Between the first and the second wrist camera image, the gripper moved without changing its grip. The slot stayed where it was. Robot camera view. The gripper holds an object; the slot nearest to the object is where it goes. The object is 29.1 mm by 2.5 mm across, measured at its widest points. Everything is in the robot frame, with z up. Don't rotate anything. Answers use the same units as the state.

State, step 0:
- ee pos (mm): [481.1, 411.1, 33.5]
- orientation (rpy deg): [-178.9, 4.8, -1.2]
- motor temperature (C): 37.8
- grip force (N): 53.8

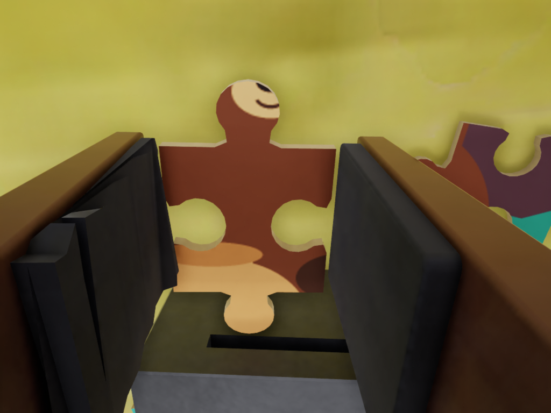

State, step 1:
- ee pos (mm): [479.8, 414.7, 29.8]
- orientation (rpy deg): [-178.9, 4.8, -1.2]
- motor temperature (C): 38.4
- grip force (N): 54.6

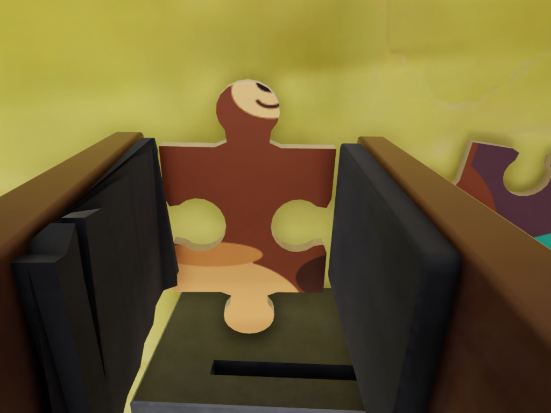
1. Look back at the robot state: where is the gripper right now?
[479.8, 414.7, 29.8]
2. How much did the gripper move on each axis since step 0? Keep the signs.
[-1.3, 3.6, -3.7]
